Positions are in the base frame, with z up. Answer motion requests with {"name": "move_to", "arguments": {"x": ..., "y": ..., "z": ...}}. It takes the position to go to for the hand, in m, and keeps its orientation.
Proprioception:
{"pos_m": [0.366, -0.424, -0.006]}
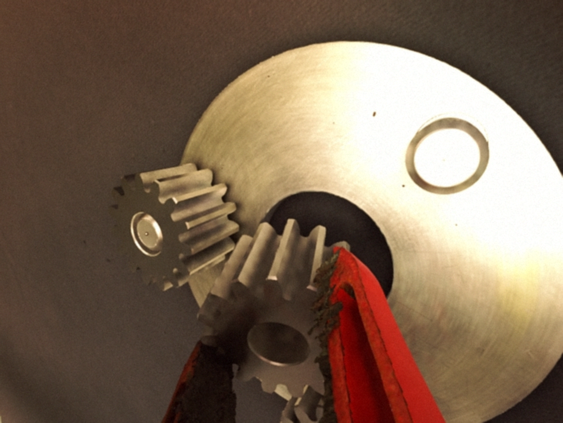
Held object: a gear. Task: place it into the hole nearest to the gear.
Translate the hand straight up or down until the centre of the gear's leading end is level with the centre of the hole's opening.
{"name": "move_to", "arguments": {"x": 0.366, "y": -0.424, "z": -0.019}}
